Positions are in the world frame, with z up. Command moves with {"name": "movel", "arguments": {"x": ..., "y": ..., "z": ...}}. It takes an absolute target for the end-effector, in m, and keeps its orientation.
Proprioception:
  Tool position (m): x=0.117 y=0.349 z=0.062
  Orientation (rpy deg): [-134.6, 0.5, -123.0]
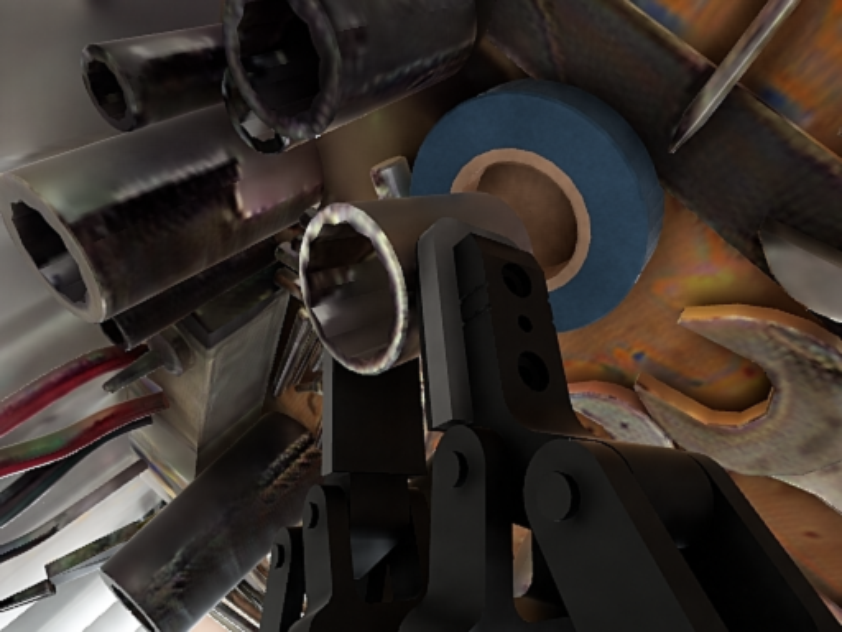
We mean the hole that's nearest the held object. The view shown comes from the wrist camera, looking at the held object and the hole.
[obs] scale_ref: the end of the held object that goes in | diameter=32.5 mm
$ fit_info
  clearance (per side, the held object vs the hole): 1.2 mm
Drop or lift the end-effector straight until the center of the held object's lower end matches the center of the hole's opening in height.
{"name": "movel", "arguments": {"x": 0.117, "y": 0.349, "z": 0.043}}
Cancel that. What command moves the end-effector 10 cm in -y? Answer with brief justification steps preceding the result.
Now at x=0.117 y=0.349 z=0.062
Move by x=0.000 y=-0.100 z=0.000
x: 0.117 + 0.000 = 0.117
y: 0.349 - 0.100 = 0.249
z: 0.062 + 0.000 = 0.062
Final answer: {"name": "movel", "arguments": {"x": 0.117, "y": 0.249, "z": 0.062}}
